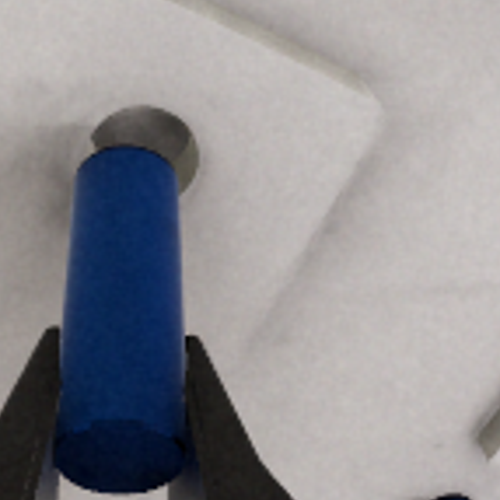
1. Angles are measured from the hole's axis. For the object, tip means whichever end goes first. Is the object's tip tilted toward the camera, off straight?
Yes.

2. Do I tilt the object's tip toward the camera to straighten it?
No.

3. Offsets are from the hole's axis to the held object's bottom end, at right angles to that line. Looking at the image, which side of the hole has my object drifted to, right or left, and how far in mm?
Left, 2.6 mm

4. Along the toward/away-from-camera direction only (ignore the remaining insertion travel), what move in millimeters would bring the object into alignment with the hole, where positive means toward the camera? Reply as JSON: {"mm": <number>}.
{"mm": 2.3}
